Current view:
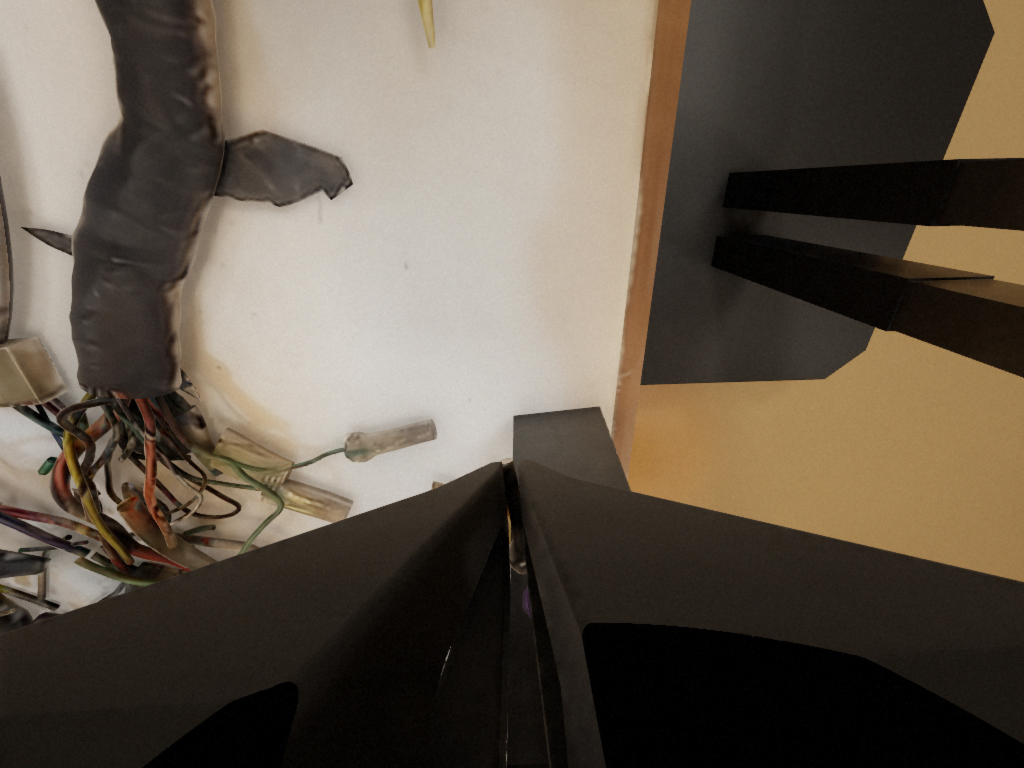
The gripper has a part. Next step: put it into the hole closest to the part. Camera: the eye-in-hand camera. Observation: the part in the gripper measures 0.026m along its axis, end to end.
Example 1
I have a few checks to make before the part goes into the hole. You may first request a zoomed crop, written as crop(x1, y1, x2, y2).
crop(400, 400, 640, 640)
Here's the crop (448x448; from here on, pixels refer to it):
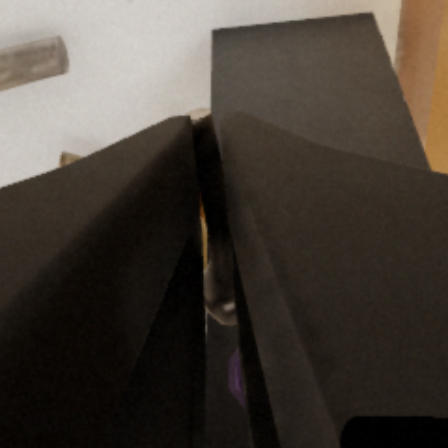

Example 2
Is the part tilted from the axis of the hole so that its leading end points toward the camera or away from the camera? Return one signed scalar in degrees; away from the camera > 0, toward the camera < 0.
-15

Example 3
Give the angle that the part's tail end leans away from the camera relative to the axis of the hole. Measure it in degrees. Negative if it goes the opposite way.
15

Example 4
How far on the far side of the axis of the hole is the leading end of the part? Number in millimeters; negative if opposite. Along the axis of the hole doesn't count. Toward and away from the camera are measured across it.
3.7

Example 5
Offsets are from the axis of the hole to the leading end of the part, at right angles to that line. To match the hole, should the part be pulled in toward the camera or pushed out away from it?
Pulled in

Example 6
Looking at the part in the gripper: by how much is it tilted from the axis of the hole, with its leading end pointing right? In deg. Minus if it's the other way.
1

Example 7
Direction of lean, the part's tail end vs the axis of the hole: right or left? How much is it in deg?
Left, 1°

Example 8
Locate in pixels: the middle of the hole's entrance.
[277, 371]

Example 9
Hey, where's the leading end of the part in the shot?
[231, 314]

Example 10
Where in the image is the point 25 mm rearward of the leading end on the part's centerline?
[196, 125]

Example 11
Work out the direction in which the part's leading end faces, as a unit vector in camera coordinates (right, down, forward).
[0.17, 0.96, 0.20]

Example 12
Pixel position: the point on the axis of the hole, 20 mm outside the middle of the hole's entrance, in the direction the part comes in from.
[260, 253]

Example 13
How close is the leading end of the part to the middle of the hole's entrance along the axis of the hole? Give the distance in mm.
6.6 mm

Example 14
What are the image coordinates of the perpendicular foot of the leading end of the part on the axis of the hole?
[272, 335]

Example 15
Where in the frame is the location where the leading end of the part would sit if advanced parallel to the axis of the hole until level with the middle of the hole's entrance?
[237, 350]

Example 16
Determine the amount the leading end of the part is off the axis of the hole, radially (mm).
5.8 mm
